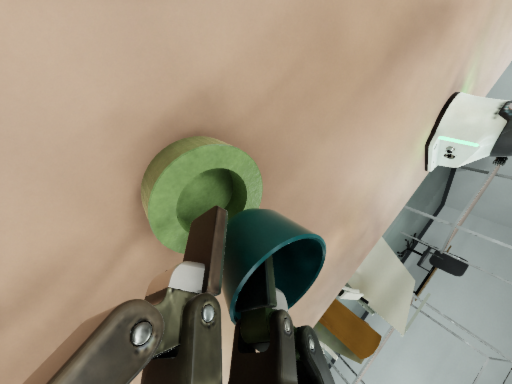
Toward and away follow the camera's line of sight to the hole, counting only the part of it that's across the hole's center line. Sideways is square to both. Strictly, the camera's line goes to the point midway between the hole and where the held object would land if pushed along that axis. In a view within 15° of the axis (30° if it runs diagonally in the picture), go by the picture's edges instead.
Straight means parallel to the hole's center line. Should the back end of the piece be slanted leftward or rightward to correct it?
It should be slanted rightward.
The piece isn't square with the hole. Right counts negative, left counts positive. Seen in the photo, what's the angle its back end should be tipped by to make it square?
-5°
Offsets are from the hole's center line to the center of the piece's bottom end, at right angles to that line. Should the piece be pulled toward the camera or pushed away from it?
pulled
